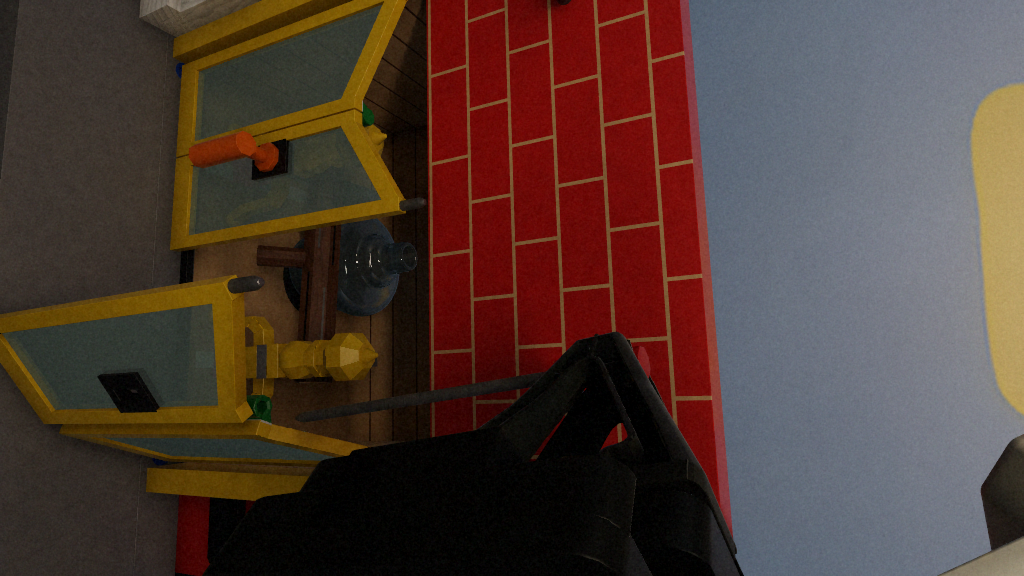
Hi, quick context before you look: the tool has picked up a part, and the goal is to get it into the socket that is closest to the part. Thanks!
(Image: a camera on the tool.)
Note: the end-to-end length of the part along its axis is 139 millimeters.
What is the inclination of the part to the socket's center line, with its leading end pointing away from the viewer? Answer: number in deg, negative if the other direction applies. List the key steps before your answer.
If it were straight, the part would be seen about 44° from end-on
It's seen about 41° from end-on
Its tail end leans 44 - 41 = 3° toward the viewer, so its leading end points away from the viewer
=> 3
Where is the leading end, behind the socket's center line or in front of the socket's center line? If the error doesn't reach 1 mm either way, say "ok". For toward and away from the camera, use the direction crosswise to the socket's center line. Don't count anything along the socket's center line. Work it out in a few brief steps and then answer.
Leading end at [296, 418], socket at [263, 406]
Gap along the axis ≈ 15.7 mm
Pushed straight in, it lands at [267, 418]
Its miss has a component of 4.7 px away from the viewer
Scale that way ≈ 2.05 px/mm
Offset = 4.7 / 2.05 = 2.3 mm
=> behind
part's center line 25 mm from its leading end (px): [344, 410]
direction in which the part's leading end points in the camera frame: [-0.86, 0.21, 0.47]
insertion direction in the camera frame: [-0.89, 0.10, 0.44]
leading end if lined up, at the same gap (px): [292, 406]
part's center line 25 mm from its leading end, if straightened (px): [346, 418]
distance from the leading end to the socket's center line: 5.1 mm
